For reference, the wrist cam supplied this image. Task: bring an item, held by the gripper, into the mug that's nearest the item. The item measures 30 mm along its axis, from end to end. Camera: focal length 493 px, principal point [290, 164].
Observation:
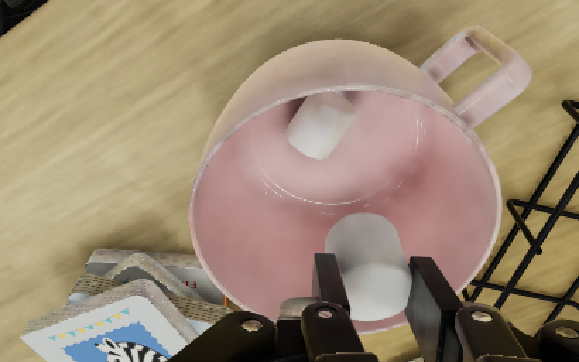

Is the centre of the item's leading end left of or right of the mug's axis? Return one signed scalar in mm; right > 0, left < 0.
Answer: 6.1

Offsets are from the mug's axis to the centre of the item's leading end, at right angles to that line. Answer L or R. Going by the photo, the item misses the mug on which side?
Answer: R

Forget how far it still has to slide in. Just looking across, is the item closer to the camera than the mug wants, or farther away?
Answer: closer

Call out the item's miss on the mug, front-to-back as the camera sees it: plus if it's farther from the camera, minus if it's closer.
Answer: -4.6 mm

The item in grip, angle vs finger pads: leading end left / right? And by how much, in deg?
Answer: left, 2°
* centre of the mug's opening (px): [342, 225]
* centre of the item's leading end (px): [360, 237]
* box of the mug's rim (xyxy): [195, 85, 493, 327]
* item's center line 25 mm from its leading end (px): [370, 285]
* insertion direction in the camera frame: [0.01, -0.51, 0.86]
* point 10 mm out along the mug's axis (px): [344, 241]
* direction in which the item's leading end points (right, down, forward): [-0.02, -0.52, 0.86]
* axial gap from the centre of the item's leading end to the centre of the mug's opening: 14.8 mm
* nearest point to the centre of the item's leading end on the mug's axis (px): [345, 249]
